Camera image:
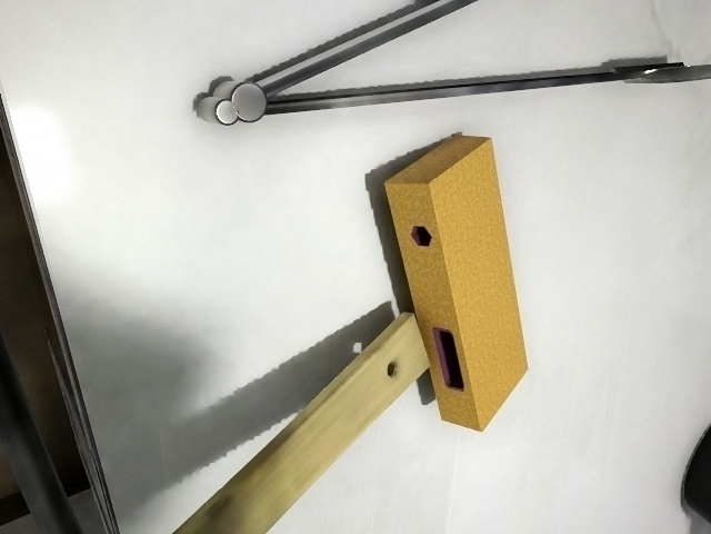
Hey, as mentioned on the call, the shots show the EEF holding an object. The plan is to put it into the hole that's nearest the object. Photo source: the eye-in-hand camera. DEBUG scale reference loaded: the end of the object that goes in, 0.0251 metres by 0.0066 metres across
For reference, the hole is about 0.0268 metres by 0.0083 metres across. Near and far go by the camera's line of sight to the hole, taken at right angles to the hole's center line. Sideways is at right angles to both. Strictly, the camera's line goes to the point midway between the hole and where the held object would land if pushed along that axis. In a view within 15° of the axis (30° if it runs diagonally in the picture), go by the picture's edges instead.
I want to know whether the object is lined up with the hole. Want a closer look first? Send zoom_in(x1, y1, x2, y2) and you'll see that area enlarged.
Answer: zoom_in(180, 200, 490, 510)
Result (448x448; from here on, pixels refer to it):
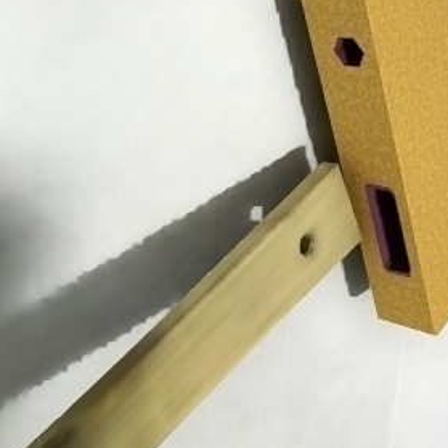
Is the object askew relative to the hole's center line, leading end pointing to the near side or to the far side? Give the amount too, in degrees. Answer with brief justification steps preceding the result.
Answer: Leading end at (343,200)
50 mm back along its center line: (225,319)
If it were straight, that would be at (227,318)
The difference has a component of 2.2 px to the far side
At about 2.15 px/mm, that's 2.2 / 2.15 = 1.0 mm
Its tail end leans asin(1.0 / 50) = 1° that way, so its leading end points to the near side
So: 1 degree to the near side
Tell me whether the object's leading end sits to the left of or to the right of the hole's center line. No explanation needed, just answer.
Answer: Left
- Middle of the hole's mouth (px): (388,231)
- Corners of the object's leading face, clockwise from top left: (322,159), (341,162), (364,240), (345,236)
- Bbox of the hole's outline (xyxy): [366, 186, 411, 274]
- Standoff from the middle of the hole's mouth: 2.1 mm
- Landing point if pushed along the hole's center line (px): (347,196)
